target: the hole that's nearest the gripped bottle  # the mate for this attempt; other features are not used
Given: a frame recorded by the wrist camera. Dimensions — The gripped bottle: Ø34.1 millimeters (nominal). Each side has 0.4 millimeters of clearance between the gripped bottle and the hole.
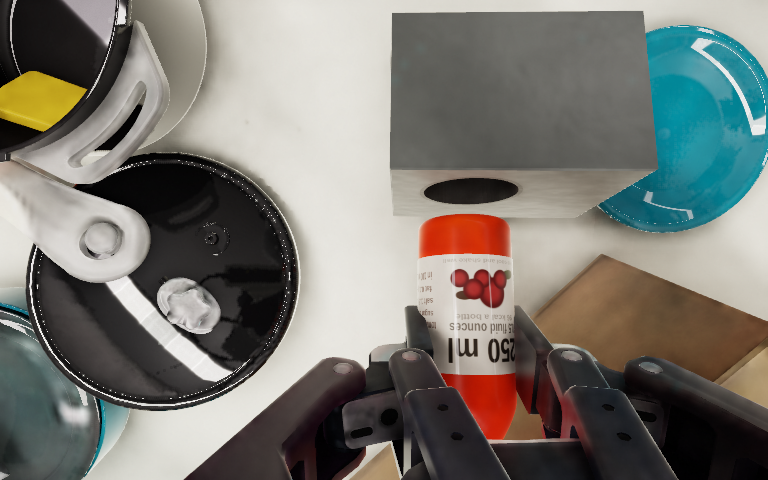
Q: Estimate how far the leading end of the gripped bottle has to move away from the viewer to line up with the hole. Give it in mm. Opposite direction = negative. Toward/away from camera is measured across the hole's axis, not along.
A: 0

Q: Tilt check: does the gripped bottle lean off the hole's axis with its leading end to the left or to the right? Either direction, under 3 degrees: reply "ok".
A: ok

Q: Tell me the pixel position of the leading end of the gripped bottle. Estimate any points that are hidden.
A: (463, 221)

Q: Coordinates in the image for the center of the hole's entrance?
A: (470, 192)

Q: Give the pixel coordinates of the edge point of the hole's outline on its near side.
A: (470, 178)

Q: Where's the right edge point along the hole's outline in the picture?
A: (518, 190)

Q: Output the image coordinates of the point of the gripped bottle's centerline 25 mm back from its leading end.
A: (464, 289)

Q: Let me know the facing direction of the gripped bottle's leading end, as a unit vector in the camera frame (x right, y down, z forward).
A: [0.01, -0.98, 0.18]

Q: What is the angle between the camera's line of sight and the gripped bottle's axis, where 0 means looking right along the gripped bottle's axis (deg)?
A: 77

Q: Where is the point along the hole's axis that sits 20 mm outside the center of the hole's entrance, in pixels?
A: (471, 245)

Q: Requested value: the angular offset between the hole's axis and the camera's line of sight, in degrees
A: 74

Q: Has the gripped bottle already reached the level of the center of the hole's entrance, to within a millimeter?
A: no

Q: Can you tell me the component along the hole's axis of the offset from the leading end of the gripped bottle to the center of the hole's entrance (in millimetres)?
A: 11

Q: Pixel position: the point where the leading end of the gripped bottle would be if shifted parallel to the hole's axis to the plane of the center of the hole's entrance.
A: (463, 192)
